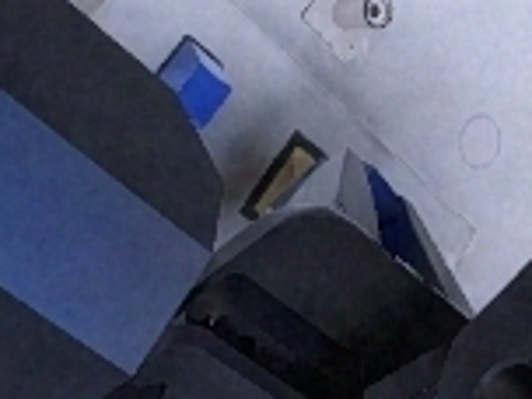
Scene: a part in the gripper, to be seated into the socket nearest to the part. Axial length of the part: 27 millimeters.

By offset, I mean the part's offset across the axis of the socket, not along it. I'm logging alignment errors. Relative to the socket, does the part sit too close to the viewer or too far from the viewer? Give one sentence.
It sits too close to the viewer.
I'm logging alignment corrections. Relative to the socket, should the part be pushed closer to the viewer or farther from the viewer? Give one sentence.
It should be pushed farther from the viewer.
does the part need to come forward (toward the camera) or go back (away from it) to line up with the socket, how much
back, 1.6 mm
